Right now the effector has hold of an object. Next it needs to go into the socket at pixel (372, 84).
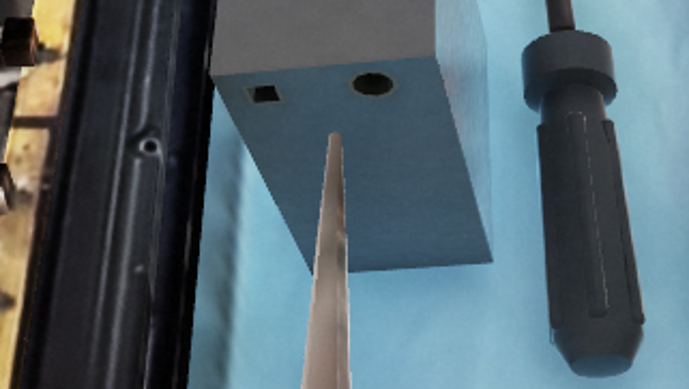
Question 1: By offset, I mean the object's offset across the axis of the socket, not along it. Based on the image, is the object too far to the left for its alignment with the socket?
Yes

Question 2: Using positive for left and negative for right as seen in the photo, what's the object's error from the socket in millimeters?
+5.8 mm

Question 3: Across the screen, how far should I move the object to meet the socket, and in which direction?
5.8 mm to the right

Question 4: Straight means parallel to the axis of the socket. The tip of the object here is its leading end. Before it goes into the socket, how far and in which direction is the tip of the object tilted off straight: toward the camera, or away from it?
12° away from the camera

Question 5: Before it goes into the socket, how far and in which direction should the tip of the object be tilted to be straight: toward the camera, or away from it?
12° toward the camera

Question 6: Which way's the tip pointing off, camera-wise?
Away from the camera.

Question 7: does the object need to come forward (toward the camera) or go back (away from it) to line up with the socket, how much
back, 3.6 mm
